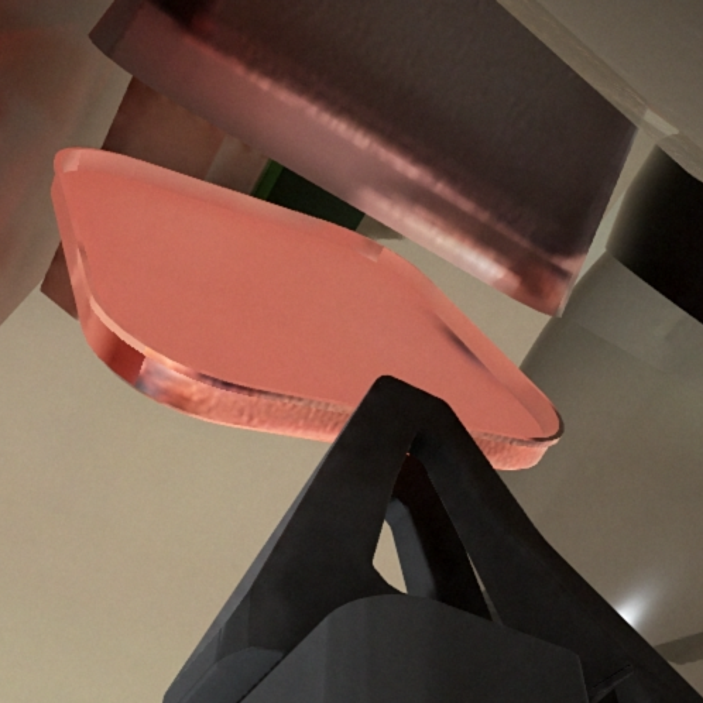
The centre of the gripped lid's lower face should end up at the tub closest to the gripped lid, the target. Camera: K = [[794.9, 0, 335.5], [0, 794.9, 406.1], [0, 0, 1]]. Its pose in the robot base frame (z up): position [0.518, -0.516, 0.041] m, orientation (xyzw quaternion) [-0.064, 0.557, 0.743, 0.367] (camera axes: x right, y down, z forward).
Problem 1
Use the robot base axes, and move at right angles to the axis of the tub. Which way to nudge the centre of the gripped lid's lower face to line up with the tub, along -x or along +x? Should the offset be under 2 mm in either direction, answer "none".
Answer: +x
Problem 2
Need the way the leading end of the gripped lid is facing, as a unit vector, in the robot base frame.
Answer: [0.07, -0.08, -0.99]
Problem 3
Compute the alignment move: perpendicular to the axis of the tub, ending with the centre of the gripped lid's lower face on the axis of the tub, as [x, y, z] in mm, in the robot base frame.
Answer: [8.2, -1.2, 0.0]
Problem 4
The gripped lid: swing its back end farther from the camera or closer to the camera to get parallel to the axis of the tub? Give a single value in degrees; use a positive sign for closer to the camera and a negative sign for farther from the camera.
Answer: 2.1
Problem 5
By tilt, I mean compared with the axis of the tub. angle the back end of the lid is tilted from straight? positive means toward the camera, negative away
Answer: -2.1°
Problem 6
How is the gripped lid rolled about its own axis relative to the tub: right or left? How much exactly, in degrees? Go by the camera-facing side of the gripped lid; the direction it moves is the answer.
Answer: 20.7° right
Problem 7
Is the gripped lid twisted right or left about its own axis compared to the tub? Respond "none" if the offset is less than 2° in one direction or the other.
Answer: right
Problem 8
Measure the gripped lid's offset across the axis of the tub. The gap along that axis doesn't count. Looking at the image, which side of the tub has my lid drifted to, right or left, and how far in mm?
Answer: Right, 8 mm
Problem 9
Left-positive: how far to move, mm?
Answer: 8 mm
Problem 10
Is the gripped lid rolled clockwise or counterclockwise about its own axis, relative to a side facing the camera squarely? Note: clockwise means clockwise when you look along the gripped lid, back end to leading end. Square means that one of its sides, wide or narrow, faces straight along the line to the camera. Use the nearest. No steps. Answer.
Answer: clockwise
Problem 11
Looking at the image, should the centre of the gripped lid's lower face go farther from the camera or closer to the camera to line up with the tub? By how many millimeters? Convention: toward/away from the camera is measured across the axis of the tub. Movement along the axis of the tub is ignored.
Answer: Hard to tell from this view: somewhere between 2 mm closer and 9 mm farther. A closer look or another angle would help.
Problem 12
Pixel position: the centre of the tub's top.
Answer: [337, 152]
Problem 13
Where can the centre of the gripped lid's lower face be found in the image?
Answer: [304, 280]
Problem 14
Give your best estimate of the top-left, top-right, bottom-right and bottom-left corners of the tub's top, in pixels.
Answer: [56, 34], [164, 20], [476, 210], [590, 344]
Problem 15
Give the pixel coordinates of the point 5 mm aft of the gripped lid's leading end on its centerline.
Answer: [296, 299]
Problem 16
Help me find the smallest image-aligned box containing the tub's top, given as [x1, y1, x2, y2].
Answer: [56, 20, 590, 344]
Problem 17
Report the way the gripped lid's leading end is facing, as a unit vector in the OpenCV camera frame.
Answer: [0.41, -0.81, -0.42]
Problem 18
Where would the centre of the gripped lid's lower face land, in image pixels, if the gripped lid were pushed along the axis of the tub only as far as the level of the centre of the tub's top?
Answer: [367, 172]
